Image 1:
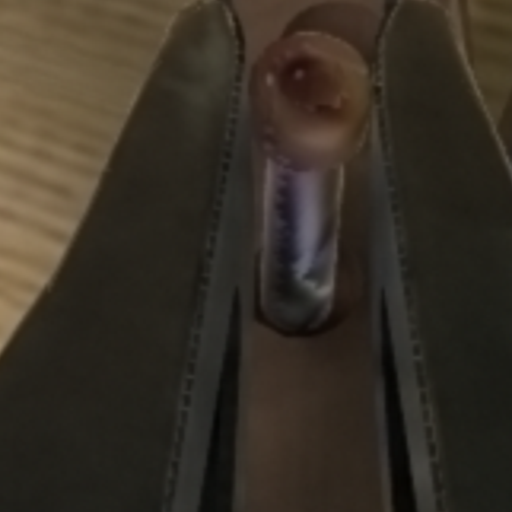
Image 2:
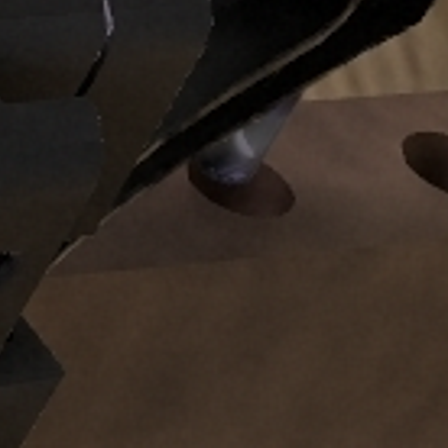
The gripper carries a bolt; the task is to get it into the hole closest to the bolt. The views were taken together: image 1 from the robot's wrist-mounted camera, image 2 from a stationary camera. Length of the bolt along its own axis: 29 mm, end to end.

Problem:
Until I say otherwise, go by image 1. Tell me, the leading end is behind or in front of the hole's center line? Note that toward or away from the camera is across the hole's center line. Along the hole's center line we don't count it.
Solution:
in front
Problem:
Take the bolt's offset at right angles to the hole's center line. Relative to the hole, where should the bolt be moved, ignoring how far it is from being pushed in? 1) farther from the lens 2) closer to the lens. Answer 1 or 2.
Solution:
1
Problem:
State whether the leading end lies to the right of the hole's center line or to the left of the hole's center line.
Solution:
left
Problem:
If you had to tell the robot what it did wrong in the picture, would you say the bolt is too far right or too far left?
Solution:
I'd say it's too far left.
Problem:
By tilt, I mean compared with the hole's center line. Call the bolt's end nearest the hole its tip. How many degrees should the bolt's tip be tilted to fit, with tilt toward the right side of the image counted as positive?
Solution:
9°
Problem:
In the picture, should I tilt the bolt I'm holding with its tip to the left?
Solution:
No
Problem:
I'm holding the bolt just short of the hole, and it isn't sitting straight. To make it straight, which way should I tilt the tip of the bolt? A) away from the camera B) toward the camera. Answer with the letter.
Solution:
B
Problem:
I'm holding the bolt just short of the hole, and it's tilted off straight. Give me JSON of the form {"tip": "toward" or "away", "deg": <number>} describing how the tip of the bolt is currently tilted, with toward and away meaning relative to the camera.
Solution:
{"tip": "away", "deg": 2}
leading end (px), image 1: [296, 302]
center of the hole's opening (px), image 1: [302, 282]
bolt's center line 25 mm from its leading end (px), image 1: [306, 109]
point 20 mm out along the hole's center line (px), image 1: [266, 132]
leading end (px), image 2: [220, 165]
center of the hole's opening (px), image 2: [240, 182]
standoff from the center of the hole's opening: 2 mm
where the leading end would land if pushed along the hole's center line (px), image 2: [211, 187]
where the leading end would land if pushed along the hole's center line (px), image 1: [300, 318]
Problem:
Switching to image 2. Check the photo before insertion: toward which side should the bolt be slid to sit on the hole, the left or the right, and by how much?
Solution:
The right, 2 mm
